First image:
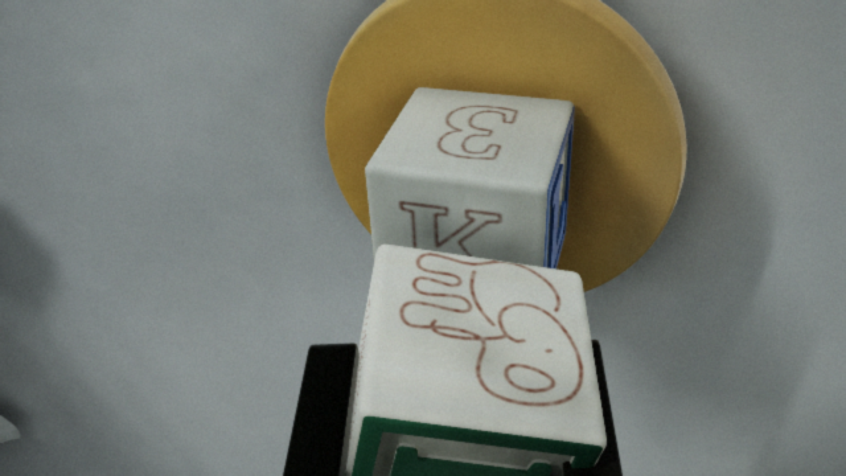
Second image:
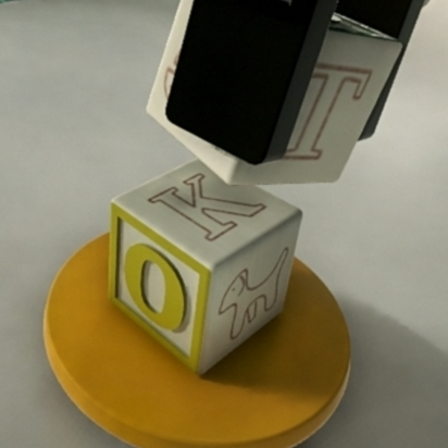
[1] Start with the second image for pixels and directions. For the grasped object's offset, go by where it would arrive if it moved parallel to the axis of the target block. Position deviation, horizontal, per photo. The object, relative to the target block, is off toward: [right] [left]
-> Right

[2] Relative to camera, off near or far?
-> Far

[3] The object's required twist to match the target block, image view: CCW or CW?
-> CCW

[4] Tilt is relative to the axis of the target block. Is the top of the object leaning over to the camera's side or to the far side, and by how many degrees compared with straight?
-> To the far side, 8 degrees.

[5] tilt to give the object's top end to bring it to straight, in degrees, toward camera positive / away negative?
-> +8°

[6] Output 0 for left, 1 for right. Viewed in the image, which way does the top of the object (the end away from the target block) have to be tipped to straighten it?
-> 0
